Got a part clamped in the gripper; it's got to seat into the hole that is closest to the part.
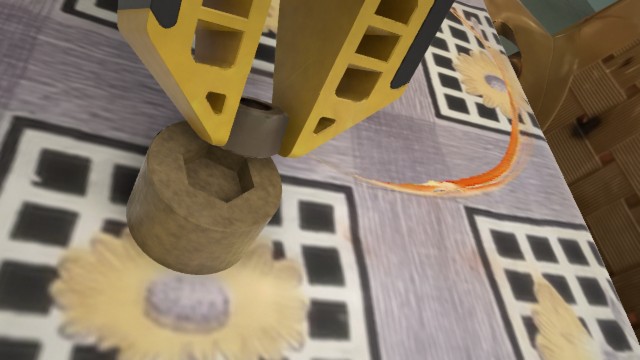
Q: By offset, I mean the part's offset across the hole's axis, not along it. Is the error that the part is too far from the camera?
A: Yes
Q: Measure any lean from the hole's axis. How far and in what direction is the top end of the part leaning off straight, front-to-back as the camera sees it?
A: 25.3° away from the camera
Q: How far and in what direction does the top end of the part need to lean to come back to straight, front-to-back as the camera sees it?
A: 25.3° toward the camera
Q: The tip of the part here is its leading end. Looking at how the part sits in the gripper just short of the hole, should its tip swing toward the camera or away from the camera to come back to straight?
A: Its tip should swing 25.3° away from the camera.
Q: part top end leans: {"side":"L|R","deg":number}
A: {"side":"L","deg":13.9}
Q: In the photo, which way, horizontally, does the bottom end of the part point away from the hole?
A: Right
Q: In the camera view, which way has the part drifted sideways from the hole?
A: To the right
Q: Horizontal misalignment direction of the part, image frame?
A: right
